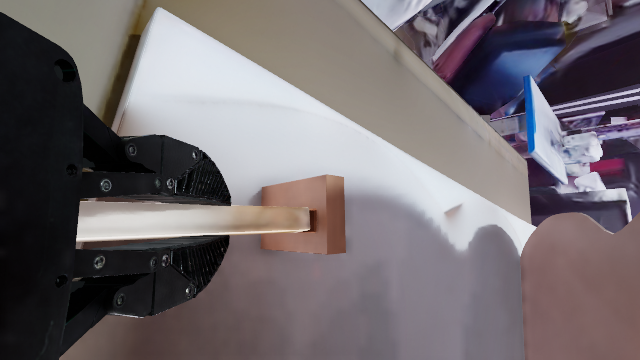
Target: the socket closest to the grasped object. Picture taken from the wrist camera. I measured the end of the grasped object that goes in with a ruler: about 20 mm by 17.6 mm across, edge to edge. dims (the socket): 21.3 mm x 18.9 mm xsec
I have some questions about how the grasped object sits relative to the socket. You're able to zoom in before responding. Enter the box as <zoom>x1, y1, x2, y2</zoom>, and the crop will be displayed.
<zoom>220, 160, 360, 300</zoom>
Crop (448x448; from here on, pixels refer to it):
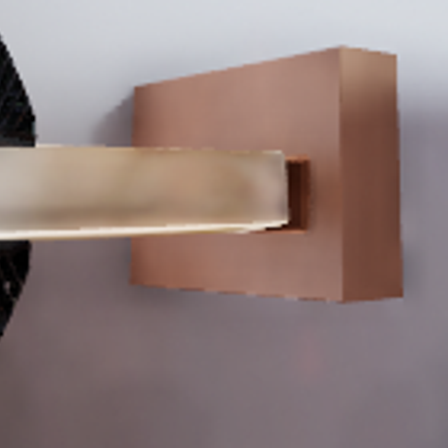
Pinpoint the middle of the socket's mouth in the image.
(281, 194)
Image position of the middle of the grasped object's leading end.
(265, 192)
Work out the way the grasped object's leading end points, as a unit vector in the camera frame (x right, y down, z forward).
[0.76, 0.08, 0.65]
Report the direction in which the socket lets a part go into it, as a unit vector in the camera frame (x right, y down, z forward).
[0.73, 0.10, 0.67]
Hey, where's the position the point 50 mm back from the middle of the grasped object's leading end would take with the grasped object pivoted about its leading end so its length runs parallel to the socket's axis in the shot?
(85, 190)
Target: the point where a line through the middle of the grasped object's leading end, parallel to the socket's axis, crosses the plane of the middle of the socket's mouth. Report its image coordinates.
(275, 192)
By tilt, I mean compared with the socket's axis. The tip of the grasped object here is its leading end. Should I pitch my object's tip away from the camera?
Yes.
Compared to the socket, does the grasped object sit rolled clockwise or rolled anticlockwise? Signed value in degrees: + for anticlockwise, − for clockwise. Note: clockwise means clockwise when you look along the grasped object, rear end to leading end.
6.6
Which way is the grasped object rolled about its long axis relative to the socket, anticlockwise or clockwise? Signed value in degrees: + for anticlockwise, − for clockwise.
6.6
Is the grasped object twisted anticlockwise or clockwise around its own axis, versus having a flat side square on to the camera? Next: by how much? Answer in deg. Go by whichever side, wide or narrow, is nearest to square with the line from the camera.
Anticlockwise, 8.0 degrees
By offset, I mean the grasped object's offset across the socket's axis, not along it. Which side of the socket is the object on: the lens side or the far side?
the far side
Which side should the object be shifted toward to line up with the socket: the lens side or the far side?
the lens side
